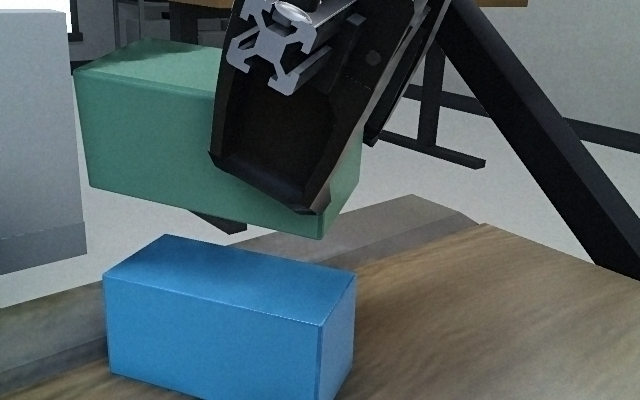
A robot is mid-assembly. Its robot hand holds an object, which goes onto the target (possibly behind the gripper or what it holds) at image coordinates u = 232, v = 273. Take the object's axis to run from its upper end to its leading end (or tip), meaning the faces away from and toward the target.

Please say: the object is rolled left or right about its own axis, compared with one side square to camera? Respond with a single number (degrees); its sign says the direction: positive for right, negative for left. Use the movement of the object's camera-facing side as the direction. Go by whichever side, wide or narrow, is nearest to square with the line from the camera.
-27
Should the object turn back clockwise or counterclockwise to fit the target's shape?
clockwise
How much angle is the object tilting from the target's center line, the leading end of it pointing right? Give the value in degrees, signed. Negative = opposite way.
1
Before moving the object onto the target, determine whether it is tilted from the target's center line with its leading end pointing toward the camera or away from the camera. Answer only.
away
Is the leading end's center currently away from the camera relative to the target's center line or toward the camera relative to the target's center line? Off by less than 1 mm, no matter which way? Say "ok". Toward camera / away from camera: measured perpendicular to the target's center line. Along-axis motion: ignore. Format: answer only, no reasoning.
away
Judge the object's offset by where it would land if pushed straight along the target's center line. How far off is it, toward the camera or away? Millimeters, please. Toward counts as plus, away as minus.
-2.6 mm
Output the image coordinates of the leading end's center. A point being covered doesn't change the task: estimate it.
(227, 185)
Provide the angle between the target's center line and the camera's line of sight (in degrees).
63°
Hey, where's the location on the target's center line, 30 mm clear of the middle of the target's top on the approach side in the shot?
(232, 162)
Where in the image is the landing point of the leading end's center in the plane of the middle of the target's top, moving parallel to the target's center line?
(227, 268)
